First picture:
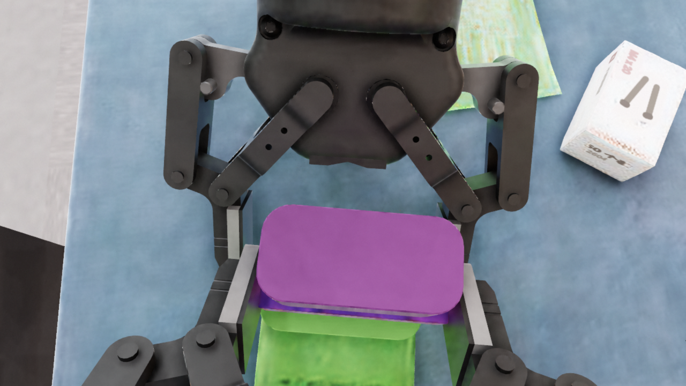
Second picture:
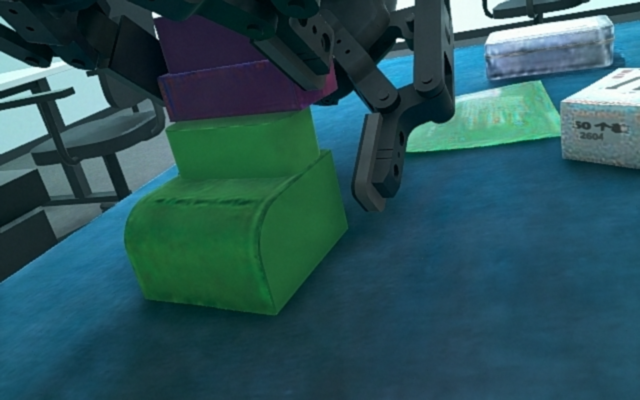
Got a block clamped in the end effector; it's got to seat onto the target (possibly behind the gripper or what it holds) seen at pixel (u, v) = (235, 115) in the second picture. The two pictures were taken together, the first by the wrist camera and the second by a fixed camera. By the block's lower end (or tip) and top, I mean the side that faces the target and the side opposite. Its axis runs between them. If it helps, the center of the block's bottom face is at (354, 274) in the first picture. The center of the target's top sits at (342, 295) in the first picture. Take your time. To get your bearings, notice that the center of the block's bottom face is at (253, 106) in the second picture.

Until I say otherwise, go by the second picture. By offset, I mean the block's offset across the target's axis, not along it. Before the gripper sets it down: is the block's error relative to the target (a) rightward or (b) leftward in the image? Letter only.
a
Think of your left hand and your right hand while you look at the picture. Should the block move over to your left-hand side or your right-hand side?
It should move over to the left-hand side.
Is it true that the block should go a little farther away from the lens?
No
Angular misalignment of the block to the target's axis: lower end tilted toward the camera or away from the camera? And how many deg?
toward, 0.2 degrees
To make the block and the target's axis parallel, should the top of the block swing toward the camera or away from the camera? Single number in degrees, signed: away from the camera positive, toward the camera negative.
-0.2
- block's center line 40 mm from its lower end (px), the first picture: (360, 259)
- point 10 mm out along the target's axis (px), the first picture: (343, 293)
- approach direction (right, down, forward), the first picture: [-0.03, 0.27, 0.96]
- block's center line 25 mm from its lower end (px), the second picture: (236, 45)
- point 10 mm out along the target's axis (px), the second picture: (228, 91)
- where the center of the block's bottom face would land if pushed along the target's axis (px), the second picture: (253, 109)
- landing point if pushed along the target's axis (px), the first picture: (354, 274)
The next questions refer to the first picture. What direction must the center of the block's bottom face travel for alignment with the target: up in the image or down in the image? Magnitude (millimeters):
down, 8 mm
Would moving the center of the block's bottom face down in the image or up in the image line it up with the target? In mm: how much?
down, 8 mm
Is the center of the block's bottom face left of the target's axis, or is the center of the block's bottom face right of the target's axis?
right
